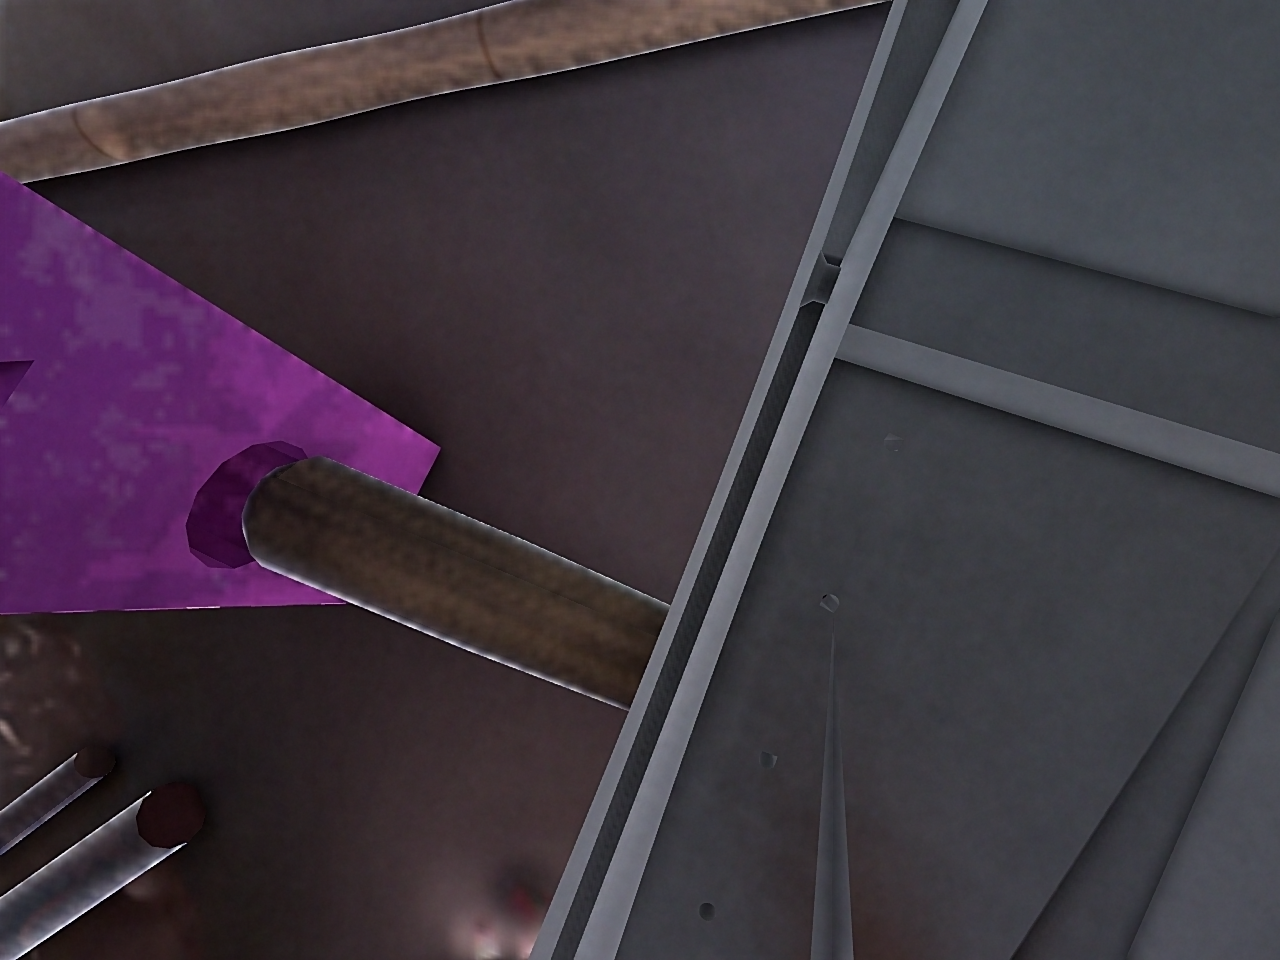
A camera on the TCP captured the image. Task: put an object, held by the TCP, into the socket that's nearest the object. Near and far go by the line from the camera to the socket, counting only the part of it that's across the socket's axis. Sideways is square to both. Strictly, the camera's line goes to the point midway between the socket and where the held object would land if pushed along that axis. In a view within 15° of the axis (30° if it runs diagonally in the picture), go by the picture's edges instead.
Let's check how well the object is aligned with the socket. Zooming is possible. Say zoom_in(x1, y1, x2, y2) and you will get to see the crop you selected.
zoom_in(60, 140, 750, 830)
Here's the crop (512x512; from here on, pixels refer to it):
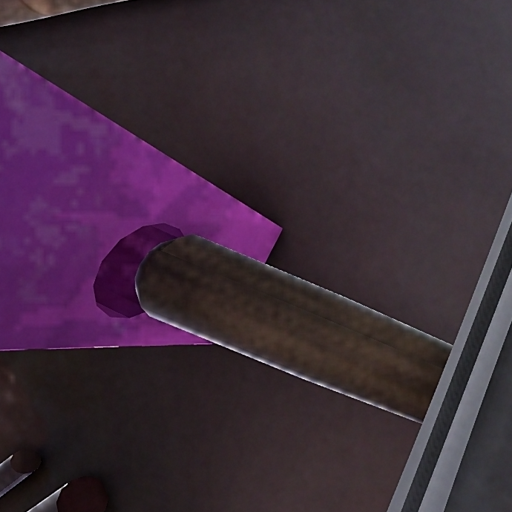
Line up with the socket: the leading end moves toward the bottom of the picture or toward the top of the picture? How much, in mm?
down, 2.5 mm
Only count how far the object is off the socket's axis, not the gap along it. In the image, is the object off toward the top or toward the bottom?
Top
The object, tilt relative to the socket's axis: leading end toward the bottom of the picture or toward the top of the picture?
down
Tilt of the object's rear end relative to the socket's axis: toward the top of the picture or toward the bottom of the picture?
up
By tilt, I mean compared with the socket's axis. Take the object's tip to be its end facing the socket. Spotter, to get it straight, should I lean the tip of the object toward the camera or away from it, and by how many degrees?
Away from the camera, 5°
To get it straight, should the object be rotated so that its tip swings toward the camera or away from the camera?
Away from the camera
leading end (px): [161, 268]
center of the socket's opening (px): [146, 270]
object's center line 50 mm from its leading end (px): [301, 326]
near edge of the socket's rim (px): [107, 253]
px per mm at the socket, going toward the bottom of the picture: 3.4
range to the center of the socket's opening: 15.5 cm
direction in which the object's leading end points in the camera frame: [-0.93, -0.37, 0.05]
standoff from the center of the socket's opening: 2.7 mm
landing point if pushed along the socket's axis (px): [154, 265]
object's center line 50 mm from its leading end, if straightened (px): [295, 330]
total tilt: 5°
